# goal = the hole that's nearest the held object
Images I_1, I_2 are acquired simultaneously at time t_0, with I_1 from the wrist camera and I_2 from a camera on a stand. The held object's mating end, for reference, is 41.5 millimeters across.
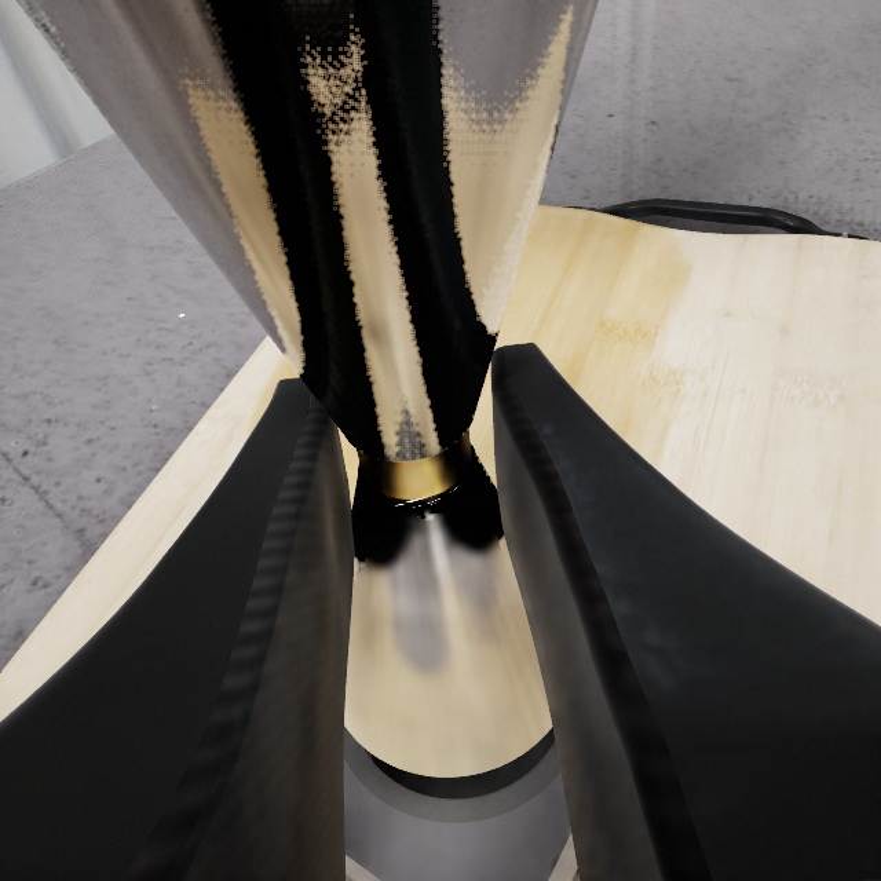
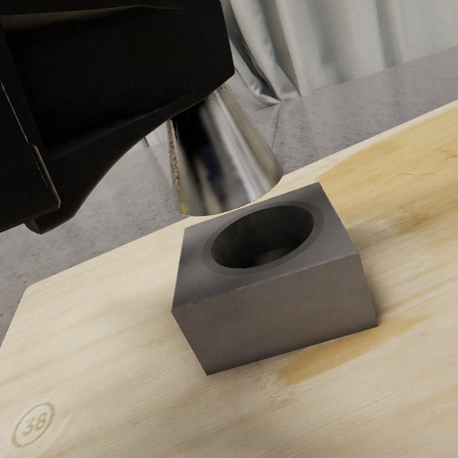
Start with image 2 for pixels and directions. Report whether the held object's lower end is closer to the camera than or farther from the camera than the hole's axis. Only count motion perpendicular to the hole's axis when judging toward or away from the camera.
closer

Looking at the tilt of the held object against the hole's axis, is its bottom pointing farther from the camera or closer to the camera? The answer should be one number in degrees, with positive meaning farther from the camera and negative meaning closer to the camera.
1

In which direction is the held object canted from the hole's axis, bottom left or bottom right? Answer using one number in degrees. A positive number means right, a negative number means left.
-2
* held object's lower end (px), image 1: [450, 651]
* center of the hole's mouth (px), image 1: [457, 684]
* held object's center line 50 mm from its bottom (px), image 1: [414, 447]
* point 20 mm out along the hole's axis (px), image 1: [445, 635]
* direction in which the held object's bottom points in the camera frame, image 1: [0.10, 0.69, 0.72]
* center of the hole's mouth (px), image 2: [260, 234]
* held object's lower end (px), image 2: [228, 186]
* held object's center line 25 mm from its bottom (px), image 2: [204, 120]
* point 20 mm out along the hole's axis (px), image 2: [244, 190]
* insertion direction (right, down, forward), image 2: [0.35, 0.82, 0.45]
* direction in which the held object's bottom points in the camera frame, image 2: [0.32, 0.83, 0.46]
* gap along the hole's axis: 25.7 mm
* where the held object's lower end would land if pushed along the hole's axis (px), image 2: [251, 243]
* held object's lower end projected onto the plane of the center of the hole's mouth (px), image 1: [465, 714]

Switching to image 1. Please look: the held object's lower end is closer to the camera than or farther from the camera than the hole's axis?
closer

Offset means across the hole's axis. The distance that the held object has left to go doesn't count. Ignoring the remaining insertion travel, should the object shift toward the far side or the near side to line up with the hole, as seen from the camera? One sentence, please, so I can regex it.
It should shift toward the far side.
